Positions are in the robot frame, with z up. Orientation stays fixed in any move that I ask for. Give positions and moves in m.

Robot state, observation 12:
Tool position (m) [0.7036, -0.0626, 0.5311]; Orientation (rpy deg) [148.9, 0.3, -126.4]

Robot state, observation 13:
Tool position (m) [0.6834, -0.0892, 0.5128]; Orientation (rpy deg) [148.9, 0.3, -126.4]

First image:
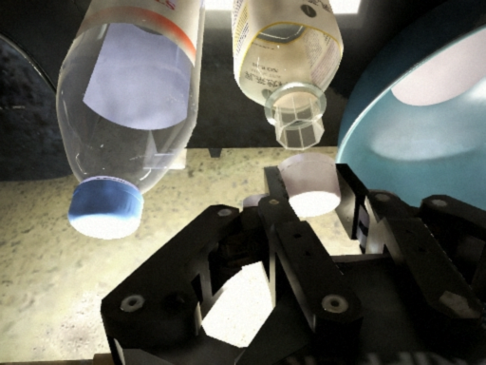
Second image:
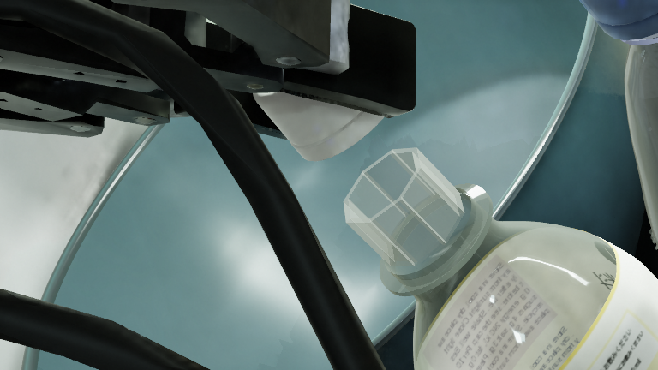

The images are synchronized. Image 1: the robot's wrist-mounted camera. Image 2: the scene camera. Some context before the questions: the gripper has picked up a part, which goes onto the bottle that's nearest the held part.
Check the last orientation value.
[148.9, 0.3, -126.4]
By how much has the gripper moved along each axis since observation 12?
[-0.0202, -0.0266, -0.0183]
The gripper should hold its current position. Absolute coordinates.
[0.6834, -0.0892, 0.5128]
